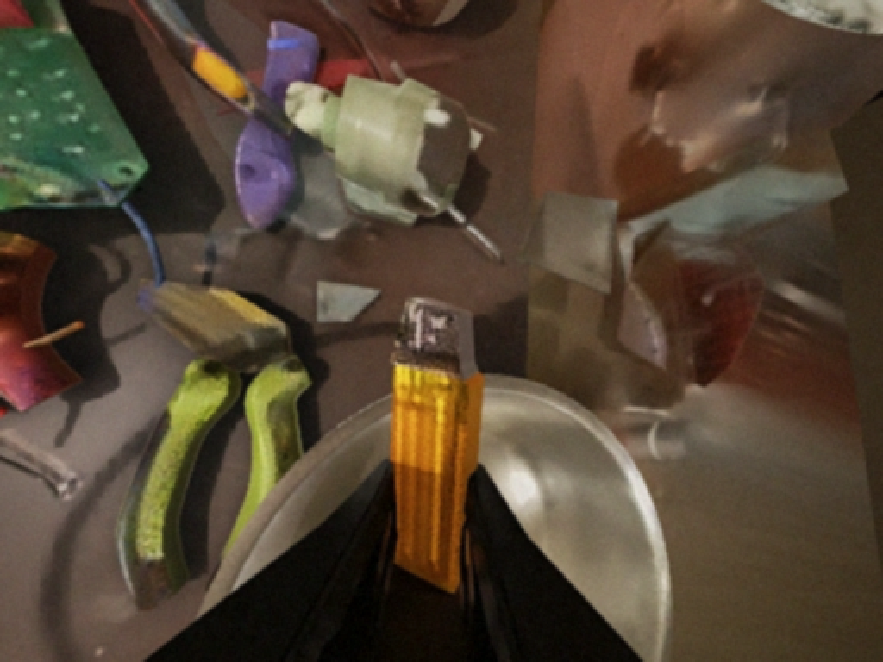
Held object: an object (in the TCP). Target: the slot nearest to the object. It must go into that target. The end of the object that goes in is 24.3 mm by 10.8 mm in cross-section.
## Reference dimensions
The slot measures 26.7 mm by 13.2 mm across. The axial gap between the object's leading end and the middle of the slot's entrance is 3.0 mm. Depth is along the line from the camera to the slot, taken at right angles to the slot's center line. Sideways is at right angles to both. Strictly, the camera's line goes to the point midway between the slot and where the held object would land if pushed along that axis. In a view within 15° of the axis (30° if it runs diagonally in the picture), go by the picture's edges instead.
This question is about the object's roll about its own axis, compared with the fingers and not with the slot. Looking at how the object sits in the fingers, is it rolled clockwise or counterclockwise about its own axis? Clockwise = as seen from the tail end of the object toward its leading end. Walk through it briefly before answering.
Across its leading end, its midline runs from [397, 547] to [458, 582]
Square in the fingers, that would run from [390, 560] to [461, 567]
So it's rolled about 26° clockwise
Answer: clockwise

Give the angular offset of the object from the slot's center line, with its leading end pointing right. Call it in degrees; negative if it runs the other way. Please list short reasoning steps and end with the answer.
Leading end at [426, 563]
50 mm back along its center line: [440, 413]
If it were straight, that would be at [481, 431]
The difference has a component of 45.3 px left
At about 3.64 px/mm, that's 45.3 / 3.64 = 12.4 mm
Its tail end leans asin(12.4 / 50) = 14° that way, so its leading end points right
Answer: 14

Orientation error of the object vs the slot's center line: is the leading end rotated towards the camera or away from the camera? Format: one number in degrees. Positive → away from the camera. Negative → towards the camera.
-1

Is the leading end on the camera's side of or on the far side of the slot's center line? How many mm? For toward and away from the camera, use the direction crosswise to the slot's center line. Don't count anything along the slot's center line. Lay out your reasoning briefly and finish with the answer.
Leading end at [426, 563], slot at [433, 571]
Gap along the axis ≈ 3.0 mm
Pushed straight in, it lands at [423, 570]
Its miss has a component of 5.1 px towards the camera
Scale that way ≈ 3.05 px/mm
Offset = 5.1 / 3.05 = 1.7 mm
Answer: 1.7 mm to the camera's side

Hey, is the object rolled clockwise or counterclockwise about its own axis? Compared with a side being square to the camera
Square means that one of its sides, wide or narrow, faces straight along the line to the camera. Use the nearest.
clockwise

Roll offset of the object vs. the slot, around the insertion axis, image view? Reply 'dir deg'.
cw 34

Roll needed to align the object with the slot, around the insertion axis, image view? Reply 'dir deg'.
ccw 34
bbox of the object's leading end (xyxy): [387, 535, 465, 598]
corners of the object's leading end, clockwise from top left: [406, 535], [465, 567], [451, 598], [387, 560]
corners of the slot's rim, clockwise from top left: [394, 544], [468, 556], [476, 600], [391, 589]
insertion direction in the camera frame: [-0.31, 0.92, 0.25]
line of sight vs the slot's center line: 39°
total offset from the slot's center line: 3.4 mm
